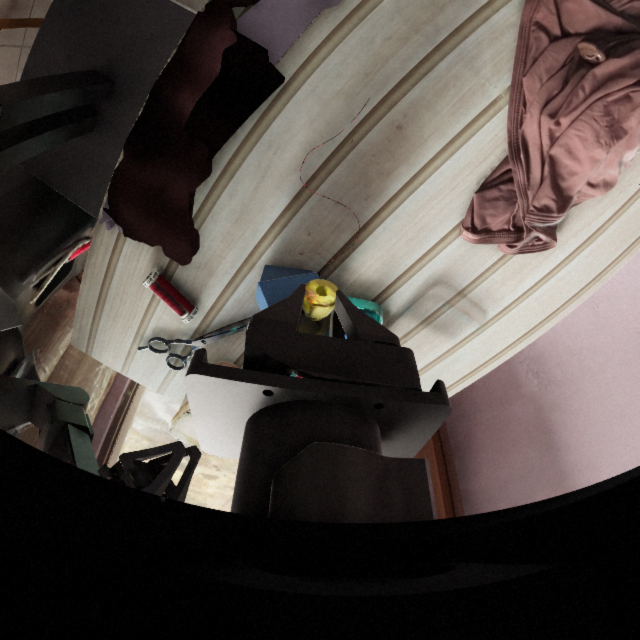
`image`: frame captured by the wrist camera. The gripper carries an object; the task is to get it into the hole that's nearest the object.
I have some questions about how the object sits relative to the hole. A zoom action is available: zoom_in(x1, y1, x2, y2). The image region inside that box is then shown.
zoom_in(250, 260, 360, 370)
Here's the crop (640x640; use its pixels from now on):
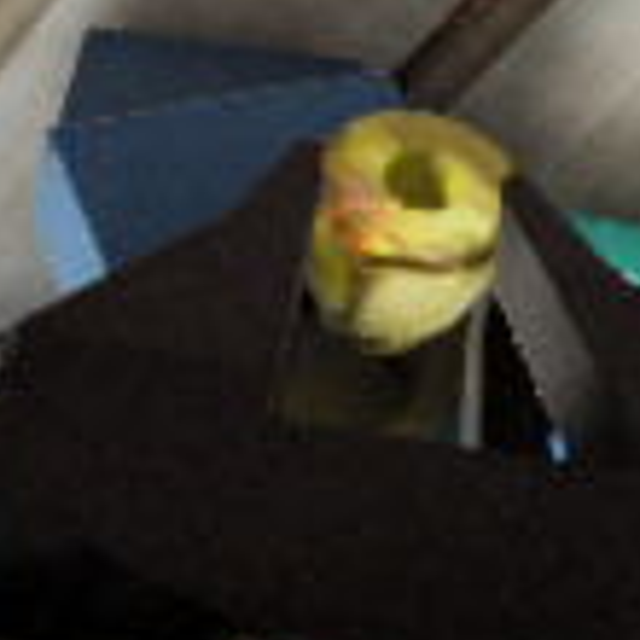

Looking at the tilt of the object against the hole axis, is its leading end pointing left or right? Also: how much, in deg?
Right, 2°

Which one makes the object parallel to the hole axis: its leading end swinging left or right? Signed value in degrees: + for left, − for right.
+2

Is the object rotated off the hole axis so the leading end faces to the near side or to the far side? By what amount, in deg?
0°

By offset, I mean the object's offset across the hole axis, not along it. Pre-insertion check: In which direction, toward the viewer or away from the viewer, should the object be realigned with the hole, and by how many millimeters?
Toward the viewer, 4 mm

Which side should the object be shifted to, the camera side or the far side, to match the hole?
The camera side, 4 mm.

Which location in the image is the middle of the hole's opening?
(321, 337)

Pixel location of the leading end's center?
(373, 309)

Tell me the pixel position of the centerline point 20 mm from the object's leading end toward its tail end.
(416, 198)

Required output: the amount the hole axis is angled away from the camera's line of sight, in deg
37°

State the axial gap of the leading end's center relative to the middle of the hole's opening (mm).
4 mm

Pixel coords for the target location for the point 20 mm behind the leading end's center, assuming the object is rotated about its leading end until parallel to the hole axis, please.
(421, 201)

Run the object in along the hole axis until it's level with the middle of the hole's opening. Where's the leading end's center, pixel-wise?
(365, 328)
